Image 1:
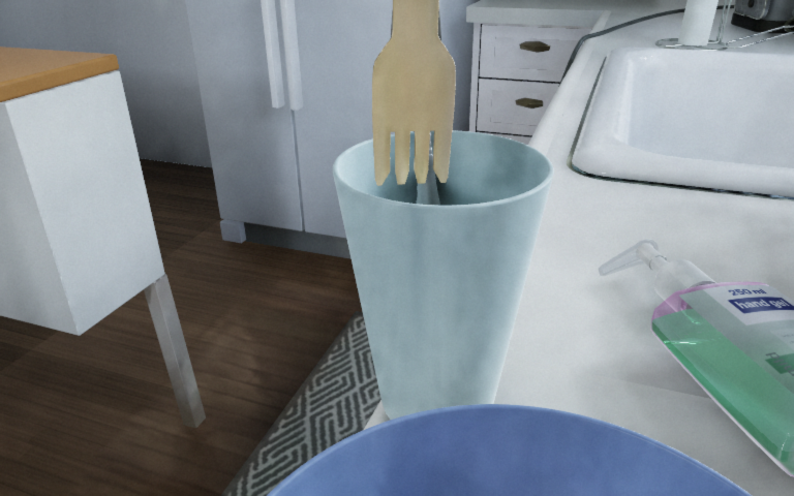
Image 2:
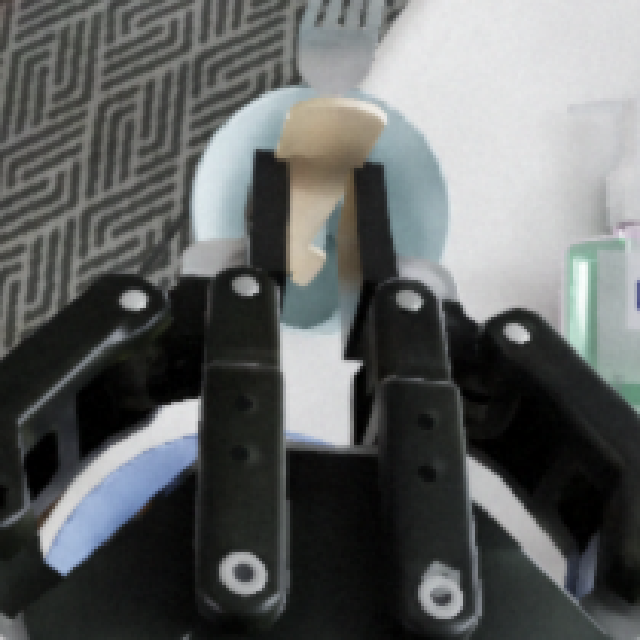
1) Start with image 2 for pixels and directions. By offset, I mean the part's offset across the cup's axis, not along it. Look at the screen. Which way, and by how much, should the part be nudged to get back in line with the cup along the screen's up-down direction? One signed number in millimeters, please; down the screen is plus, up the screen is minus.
-26 mm
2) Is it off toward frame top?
No
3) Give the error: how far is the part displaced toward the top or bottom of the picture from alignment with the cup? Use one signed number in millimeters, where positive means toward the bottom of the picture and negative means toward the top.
+26 mm
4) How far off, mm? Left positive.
20 mm
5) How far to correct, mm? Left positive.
-20 mm
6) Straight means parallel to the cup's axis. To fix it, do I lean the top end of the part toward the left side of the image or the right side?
Left side
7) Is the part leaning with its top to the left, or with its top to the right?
Top to the right
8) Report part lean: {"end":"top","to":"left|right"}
{"end":"top","to":"right"}
